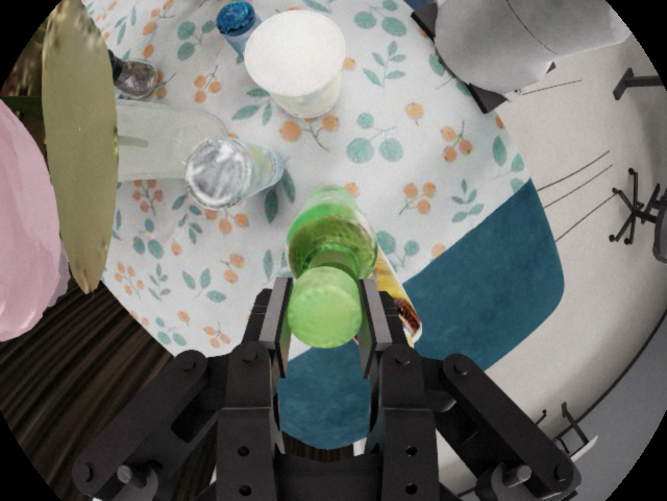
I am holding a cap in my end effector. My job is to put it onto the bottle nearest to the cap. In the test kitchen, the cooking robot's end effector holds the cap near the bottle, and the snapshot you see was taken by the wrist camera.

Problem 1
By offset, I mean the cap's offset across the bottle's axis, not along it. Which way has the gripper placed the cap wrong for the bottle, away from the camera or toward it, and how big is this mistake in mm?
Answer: Toward the camera, 2.6 mm.

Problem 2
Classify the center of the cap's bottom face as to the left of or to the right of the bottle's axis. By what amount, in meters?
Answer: Left, 0.0030 m

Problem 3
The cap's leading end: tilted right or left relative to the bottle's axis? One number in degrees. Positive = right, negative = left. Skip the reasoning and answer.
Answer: 1

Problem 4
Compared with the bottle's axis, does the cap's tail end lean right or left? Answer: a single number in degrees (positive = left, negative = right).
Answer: 1
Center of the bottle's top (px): [332, 286]
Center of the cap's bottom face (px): [325, 297]
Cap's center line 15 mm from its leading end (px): [324, 316]
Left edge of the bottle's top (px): [305, 286]
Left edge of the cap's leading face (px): [291, 296]
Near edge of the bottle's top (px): [332, 261]
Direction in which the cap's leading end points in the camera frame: [0.00, -0.33, 0.95]
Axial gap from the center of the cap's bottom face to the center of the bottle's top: 0.0149 m
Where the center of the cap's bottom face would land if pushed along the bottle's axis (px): [325, 281]
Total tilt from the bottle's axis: 1°
